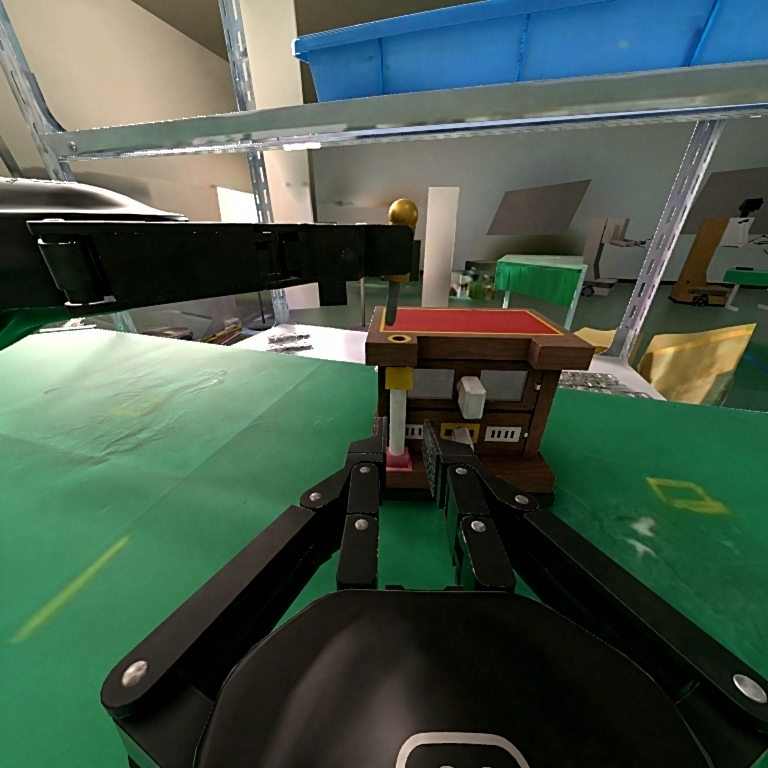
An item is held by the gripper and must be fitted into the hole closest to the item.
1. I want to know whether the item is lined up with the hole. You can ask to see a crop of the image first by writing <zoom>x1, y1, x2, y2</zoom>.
<zoom>330, 270, 440, 380</zoom>
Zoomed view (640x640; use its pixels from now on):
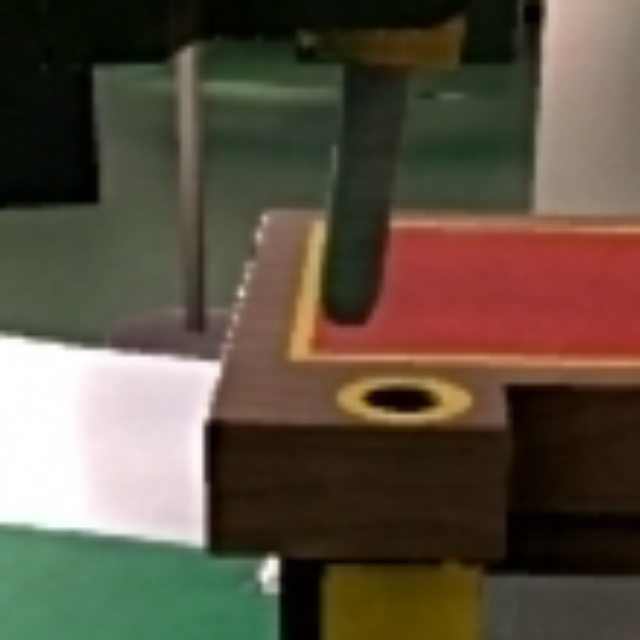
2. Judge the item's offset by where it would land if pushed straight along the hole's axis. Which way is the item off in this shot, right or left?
It's off to the left.
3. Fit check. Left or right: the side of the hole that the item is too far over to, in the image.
Left
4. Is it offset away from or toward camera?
Toward
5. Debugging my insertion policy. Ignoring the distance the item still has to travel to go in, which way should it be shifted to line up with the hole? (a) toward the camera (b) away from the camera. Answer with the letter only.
b
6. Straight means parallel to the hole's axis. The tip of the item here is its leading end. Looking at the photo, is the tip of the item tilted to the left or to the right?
To the left.
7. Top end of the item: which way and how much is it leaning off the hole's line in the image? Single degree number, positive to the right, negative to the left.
6.5°
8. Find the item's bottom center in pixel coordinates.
(345, 322)
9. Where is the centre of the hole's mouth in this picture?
(404, 398)
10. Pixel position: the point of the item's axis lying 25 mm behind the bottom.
(381, 44)
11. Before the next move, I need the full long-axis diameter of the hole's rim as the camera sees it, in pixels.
74 px
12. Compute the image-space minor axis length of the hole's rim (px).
24 px
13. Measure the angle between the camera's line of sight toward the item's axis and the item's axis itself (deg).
75.2 degrees
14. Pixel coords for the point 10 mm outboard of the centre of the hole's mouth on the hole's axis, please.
(407, 297)
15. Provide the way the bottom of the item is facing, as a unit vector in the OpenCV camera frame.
[-0.12, 0.89, 0.43]
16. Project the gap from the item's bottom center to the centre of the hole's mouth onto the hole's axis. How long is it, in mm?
8.6 mm
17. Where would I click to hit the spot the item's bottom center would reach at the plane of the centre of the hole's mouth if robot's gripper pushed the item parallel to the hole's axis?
(344, 409)
